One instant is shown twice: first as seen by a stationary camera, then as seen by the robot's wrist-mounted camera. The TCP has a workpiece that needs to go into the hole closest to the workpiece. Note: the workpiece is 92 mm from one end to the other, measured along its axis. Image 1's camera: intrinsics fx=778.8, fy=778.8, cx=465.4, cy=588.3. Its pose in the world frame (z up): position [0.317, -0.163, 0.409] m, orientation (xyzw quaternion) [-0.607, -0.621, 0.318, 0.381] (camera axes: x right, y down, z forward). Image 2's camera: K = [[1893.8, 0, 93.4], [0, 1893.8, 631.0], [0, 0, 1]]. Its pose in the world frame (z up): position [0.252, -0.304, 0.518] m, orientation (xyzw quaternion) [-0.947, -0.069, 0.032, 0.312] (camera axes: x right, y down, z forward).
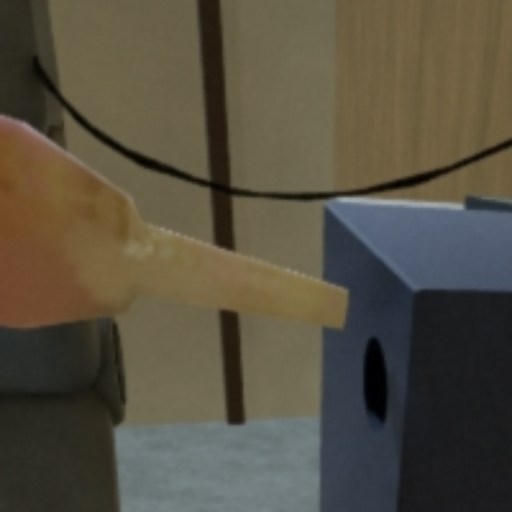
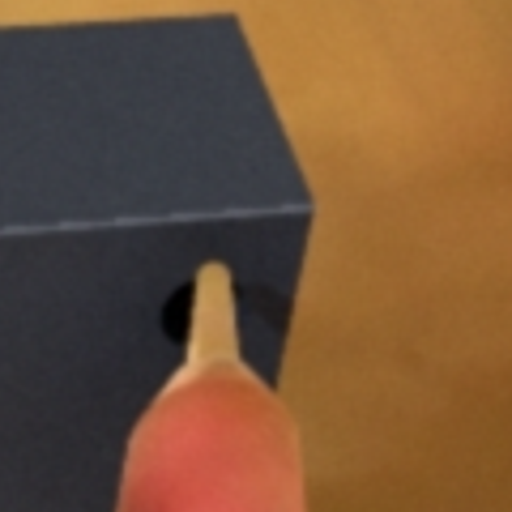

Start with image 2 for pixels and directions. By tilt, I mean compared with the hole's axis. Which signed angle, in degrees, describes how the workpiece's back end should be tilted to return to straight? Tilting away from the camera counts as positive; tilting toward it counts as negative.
+12°
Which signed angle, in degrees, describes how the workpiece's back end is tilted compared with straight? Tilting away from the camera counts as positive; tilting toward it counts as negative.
-12°
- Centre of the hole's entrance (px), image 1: [374, 386]
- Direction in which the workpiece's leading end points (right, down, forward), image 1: [0.96, 0.12, 0.25]
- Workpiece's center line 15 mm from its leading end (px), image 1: [177, 273]
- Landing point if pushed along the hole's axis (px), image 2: [205, 256]
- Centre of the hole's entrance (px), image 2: [203, 313]
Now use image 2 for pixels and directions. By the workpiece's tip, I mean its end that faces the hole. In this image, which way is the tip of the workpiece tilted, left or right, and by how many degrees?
Right, 10 degrees
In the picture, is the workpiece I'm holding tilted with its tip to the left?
No
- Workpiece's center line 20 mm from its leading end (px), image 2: [216, 409]
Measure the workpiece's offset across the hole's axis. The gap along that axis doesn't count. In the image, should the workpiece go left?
Yes
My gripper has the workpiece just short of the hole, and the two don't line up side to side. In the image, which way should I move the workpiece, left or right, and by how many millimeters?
Left, 2.0 mm
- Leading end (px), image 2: [213, 278]
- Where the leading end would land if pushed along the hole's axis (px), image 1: [377, 309]
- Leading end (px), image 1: [345, 309]
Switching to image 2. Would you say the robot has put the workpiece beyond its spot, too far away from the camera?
No
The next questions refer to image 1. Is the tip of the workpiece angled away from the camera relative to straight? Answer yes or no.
no
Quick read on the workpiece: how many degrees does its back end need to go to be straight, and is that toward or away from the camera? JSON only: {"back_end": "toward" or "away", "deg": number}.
{"back_end": "toward", "deg": 11}
